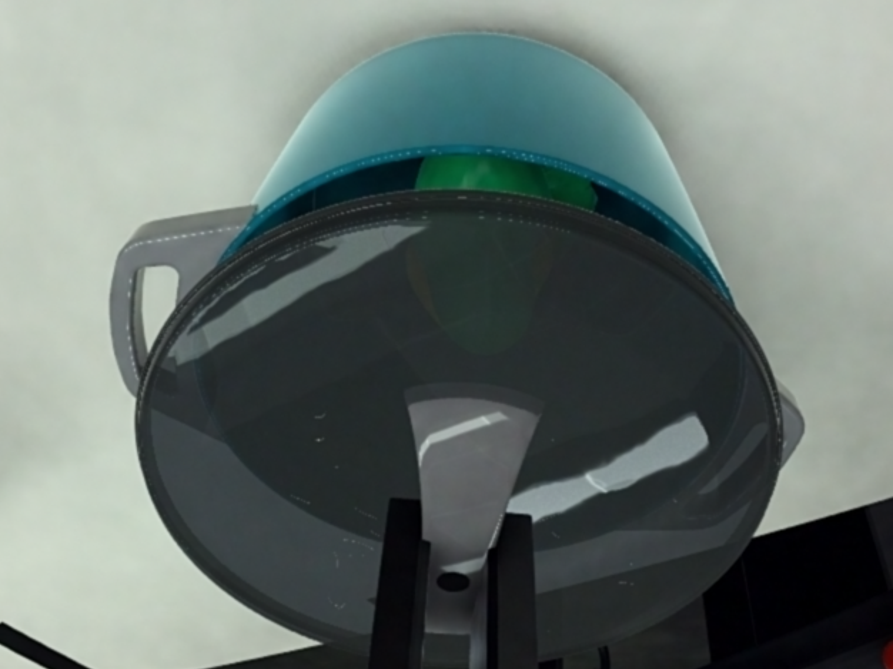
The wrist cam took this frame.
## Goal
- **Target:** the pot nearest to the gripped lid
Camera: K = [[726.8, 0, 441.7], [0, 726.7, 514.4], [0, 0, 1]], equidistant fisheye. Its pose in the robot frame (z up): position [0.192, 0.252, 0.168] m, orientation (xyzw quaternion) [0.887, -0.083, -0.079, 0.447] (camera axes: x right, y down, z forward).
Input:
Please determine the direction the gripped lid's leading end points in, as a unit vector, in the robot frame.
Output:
[-0.04, -0.07, -1.00]
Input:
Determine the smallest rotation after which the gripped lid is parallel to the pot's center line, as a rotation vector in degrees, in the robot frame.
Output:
[4, -2, 0]
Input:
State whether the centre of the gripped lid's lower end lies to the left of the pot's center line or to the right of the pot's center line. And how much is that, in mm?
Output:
left, 1 mm
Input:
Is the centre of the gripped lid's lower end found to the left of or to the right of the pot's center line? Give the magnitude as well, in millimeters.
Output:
left, 1 mm
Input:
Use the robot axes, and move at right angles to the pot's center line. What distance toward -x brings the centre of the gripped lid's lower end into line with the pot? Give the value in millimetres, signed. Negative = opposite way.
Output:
1
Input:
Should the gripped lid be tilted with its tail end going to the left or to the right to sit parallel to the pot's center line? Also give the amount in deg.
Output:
left, 1°
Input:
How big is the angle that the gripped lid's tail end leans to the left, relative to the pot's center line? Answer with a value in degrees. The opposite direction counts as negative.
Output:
-1
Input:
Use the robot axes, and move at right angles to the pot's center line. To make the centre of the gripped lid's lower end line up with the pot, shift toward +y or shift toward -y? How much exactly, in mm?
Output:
-y, 5 mm
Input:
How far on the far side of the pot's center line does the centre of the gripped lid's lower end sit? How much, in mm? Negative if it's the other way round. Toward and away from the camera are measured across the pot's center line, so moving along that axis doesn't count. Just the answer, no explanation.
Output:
-5
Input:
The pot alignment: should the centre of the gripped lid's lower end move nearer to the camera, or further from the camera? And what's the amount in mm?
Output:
further, 5 mm
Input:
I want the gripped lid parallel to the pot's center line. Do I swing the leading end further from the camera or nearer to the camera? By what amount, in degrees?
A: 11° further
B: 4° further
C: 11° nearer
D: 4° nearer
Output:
D
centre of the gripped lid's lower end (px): (456, 490)
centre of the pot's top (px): (465, 405)
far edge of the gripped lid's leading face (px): (446, 650)
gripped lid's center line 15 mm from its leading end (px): (454, 559)
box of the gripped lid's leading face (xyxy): [141, 185, 779, 651]
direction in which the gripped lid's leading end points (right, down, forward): [0.04, -0.76, 0.64]
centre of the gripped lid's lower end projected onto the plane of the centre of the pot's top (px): (463, 388)
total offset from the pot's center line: 5 mm
